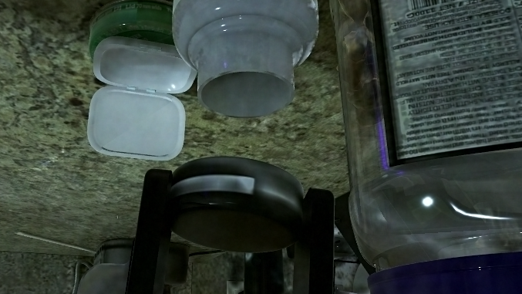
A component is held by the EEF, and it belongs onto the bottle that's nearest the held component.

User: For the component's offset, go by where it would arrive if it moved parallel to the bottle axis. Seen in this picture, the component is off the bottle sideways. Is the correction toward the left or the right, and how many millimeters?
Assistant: Toward the right, 3.1 mm

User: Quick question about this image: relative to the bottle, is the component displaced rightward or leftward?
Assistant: It's displaced leftward.

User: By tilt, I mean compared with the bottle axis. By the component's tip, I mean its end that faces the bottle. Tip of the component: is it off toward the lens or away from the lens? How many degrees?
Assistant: Away from the lens, 6.6°

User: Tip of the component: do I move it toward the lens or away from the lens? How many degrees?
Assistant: Toward the lens, 6.6°

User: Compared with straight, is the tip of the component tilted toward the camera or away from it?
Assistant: The tip is tilted 6.6° away from the camera.

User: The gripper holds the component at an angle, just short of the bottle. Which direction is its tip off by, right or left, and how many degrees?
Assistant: Right, 6.2 degrees

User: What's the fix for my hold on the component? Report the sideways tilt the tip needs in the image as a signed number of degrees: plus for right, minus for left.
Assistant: -6.2°

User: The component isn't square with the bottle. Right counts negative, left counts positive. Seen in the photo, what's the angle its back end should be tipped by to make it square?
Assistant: -6.2°
